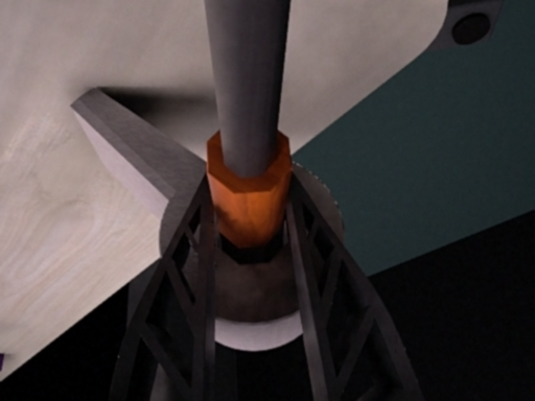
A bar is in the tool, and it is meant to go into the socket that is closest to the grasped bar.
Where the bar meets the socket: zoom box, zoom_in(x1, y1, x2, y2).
zoom_in(100, 60, 360, 320)
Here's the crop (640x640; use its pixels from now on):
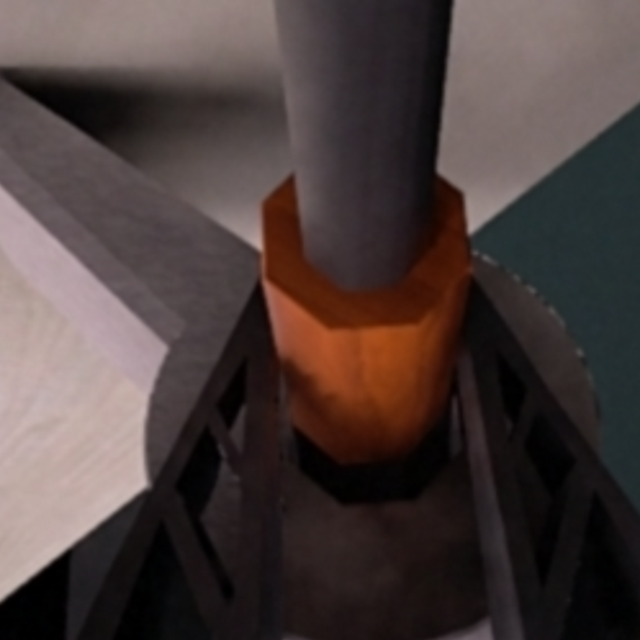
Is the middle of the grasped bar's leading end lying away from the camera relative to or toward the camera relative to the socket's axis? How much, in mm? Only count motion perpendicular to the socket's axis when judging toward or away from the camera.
3.3 mm away
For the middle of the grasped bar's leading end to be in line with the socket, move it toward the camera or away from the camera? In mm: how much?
3.3 mm toward
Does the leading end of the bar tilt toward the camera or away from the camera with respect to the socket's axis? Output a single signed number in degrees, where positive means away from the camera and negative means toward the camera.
+6
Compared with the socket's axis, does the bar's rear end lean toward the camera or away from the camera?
toward
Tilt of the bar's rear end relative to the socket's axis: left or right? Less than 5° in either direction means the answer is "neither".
neither
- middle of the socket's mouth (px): (373, 421)
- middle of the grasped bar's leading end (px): (367, 390)
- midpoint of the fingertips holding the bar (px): (363, 275)
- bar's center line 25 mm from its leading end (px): (366, 301)
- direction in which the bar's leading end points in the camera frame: [-0.03, 0.37, 0.93]
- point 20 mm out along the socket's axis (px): (368, 339)
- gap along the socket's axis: 1.3 mm
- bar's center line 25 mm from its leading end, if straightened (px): (360, 277)
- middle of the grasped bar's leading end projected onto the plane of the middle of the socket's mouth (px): (367, 395)
